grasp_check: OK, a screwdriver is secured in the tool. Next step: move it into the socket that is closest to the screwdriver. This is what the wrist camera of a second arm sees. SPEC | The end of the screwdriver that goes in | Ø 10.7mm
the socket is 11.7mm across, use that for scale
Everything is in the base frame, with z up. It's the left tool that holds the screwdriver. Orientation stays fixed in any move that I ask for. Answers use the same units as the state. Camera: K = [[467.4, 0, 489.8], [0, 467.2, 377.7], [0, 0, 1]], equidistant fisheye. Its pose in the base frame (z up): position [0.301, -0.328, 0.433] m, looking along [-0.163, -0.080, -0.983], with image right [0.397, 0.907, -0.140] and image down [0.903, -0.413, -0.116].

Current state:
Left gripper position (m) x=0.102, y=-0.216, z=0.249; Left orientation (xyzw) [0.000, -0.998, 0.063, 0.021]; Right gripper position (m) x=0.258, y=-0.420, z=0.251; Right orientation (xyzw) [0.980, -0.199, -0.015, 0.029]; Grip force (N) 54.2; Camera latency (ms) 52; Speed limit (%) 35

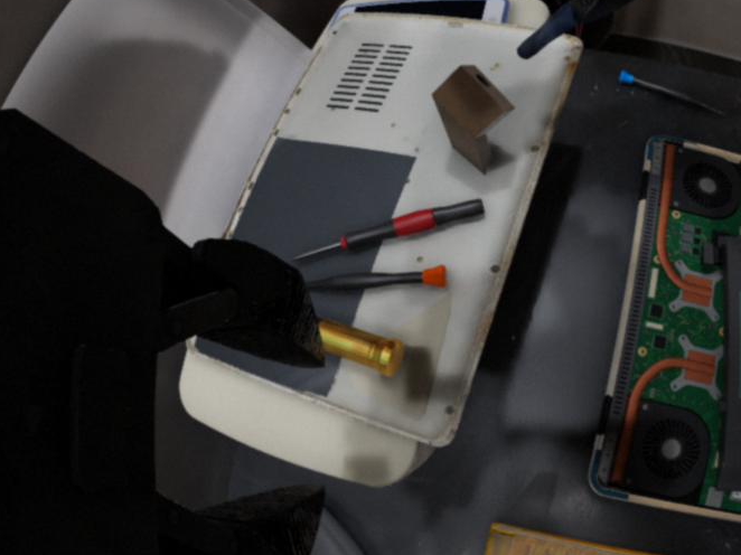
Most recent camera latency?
52 ms
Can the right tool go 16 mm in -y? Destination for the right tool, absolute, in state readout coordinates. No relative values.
x=0.258, y=-0.436, z=0.251
